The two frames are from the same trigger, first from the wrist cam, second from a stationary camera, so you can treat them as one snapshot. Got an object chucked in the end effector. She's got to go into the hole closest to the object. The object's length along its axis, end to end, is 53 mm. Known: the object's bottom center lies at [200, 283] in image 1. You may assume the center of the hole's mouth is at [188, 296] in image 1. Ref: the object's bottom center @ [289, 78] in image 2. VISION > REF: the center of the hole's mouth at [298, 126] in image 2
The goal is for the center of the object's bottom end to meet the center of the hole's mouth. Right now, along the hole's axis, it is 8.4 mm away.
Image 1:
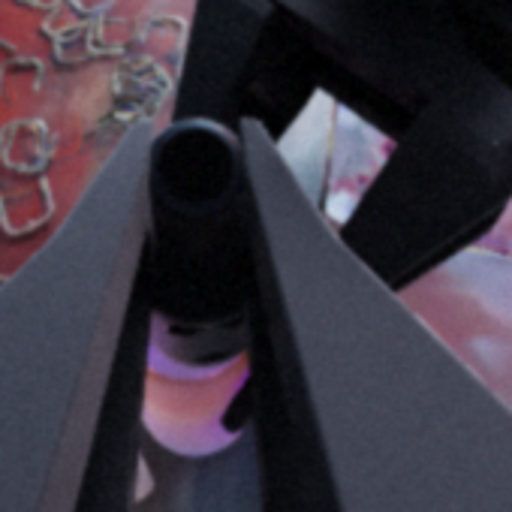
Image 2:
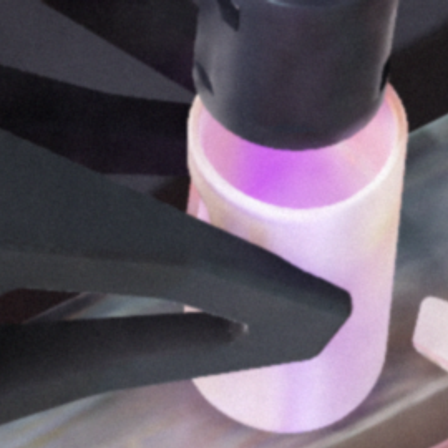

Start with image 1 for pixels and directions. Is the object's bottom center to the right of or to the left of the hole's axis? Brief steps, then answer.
Bottom at [200, 283], hole at [188, 296]
Gap along the axis ≈ 8.4 mm
Pushed straight in, it lands at [201, 299]
Its miss has a component of 12.4 px to the right
Scale that way ≈ 4.97 px/mm
Offset = 12.4 / 4.97 = 2.5 mm
Answer: Right
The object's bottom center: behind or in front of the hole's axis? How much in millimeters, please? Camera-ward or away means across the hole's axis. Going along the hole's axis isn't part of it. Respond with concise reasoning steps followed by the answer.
Image 1: bottom at [200, 283], hole at [188, 296]
Image 2: bottom at [289, 78], hole at [298, 126]
Let g be the gap along the axis, d the offset away from image 1's camera, and s the offset to the right in image 1
s ≈ 2.5 mm
In image 1 it looks 1.9 mm out along the axis: 0.32 g + 0.95 d - 0.02 s = 1.9
In image 2 it looks 6.6 mm out along the axis: 0.59 g - 0.65 d + 0.49 s = 6.6
Solving: g = 8.3 mm, d = -0.7 mm
Answer: In front, 0.7 mm
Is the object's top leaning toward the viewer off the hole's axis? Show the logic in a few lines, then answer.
Bottom at [200, 283]
50 mm back along its center line: [195, 173]
If it were straight, that would be at [194, 151]
The difference has a component of 21.7 px toward the viewer
At about 6.69 px/mm, that's 21.7 / 6.69 = 3.2 mm
Its top leans asin(3.2 / 50) = 4° that way, so its bottom points away from the viewer
Answer: Yes
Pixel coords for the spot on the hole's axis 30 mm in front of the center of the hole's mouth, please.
[183, 231]
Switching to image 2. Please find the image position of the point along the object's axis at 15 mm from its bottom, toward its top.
[298, 9]
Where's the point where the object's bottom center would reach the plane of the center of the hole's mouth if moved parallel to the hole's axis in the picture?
[287, 113]
